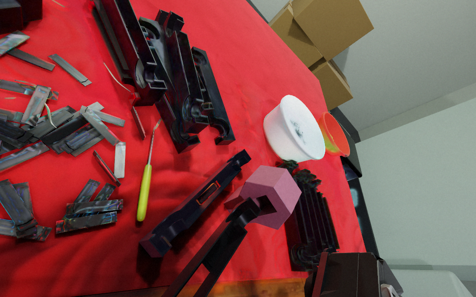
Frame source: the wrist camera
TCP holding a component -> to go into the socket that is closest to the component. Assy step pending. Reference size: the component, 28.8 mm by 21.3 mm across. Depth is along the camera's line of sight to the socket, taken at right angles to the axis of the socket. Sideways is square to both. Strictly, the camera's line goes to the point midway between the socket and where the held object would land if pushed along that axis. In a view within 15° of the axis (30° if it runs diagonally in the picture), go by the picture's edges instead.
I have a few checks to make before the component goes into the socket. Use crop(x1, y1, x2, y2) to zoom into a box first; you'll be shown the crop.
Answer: crop(200, 150, 330, 280)
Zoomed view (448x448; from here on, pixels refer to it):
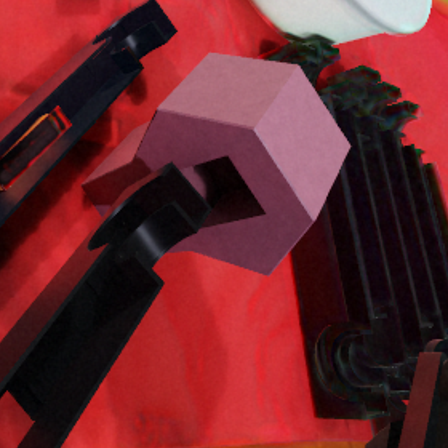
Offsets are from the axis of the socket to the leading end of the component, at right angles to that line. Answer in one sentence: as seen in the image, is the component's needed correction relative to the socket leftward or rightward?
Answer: Its needed correction is rightward.
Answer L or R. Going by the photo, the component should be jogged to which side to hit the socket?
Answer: R
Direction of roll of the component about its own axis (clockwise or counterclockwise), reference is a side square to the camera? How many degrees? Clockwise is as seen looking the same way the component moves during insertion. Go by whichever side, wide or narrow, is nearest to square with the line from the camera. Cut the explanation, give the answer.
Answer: clockwise, 16.5 degrees
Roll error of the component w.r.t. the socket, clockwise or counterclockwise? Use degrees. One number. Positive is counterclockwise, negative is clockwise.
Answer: +9.4
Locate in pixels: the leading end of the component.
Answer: (167, 198)
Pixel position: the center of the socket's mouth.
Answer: (212, 193)
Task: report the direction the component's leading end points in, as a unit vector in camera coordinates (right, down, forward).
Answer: [0.51, -0.40, 0.76]
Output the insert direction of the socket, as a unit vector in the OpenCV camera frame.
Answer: [0.52, -0.39, 0.76]
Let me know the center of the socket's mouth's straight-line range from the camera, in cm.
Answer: 25.4 cm
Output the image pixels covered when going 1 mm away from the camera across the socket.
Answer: 1.8
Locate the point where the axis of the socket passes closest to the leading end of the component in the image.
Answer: (195, 218)
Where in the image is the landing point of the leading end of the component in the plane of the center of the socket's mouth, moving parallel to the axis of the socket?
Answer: (185, 174)
